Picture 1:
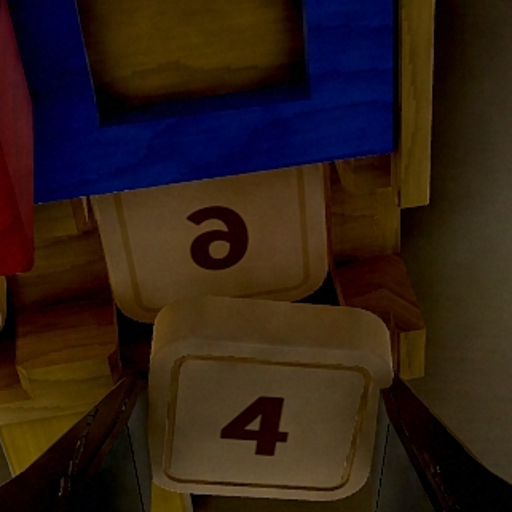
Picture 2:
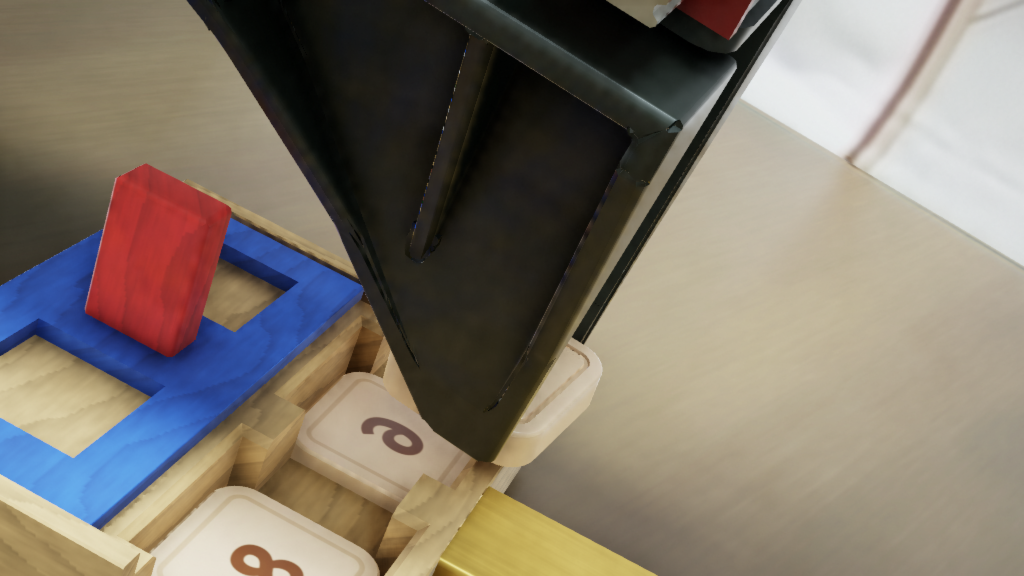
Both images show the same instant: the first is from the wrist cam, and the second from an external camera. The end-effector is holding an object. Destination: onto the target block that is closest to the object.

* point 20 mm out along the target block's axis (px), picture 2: (429, 338)
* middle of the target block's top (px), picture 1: (216, 237)
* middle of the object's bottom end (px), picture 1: (265, 380)
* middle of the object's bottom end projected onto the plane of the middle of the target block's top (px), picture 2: (459, 458)
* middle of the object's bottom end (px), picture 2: (488, 389)
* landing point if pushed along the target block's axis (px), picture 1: (249, 297)

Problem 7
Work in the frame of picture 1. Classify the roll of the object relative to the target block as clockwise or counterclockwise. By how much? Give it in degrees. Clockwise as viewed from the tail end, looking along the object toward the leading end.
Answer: 11° clockwise

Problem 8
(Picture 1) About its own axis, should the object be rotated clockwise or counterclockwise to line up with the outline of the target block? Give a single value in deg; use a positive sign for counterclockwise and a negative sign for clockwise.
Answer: +11
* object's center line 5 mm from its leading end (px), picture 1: (264, 410)

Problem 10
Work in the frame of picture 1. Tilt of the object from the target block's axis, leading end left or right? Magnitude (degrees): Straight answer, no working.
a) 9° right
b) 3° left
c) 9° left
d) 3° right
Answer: a

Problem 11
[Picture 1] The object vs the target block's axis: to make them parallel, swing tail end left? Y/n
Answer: no

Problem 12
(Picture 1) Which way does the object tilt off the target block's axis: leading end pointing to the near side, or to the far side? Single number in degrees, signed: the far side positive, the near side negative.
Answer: +2
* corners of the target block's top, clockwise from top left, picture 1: (83, 167), (322, 132), (331, 298), (120, 332)
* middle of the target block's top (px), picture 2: (392, 435)

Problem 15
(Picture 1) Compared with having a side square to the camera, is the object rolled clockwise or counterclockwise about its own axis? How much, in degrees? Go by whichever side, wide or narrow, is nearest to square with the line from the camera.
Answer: 6° clockwise

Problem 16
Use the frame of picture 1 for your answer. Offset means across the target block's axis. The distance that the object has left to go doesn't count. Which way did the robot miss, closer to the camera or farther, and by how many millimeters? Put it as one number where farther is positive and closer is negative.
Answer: +11.6 mm

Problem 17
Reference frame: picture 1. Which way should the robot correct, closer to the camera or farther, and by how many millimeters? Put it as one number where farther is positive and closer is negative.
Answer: -11.6 mm

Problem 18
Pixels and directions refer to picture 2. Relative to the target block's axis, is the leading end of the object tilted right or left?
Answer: right

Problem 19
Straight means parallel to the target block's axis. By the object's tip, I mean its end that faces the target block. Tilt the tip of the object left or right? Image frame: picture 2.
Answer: Left
